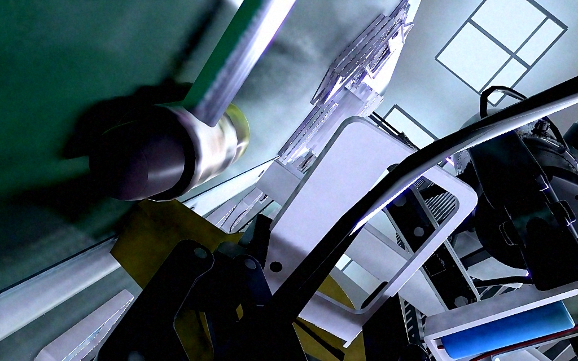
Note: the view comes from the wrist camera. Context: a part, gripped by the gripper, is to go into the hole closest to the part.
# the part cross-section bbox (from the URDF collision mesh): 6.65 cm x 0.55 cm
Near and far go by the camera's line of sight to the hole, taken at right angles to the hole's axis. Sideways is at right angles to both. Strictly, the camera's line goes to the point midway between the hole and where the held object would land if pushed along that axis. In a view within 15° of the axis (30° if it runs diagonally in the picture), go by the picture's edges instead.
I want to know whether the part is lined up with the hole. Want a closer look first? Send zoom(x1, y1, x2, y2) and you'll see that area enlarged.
zoom(220, 111, 470, 361)
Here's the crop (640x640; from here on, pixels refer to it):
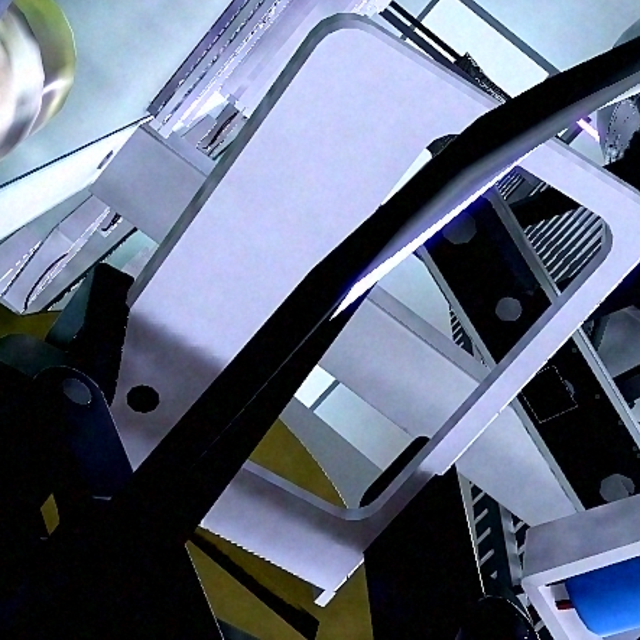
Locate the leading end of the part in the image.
(177, 522)
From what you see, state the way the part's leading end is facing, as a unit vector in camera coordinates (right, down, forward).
[-0.53, 0.77, 0.37]
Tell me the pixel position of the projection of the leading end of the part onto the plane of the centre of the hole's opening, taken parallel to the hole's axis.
(169, 530)
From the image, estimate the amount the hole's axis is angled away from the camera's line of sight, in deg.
52 degrees
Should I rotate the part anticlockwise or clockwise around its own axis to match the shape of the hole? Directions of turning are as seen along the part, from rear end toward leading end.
clockwise
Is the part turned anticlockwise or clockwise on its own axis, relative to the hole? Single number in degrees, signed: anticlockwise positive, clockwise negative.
16
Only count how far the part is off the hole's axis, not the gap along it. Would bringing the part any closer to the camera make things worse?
Yes
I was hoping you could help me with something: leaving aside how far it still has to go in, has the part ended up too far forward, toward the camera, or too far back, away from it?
forward
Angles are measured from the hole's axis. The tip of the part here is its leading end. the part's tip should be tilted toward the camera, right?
no
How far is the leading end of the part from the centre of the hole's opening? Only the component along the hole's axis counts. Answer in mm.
2.5 mm
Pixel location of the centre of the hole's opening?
(181, 519)
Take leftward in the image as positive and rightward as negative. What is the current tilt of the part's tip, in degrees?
-5°
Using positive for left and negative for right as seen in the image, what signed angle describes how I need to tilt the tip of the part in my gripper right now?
5°
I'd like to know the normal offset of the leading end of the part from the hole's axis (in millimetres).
4.9 mm
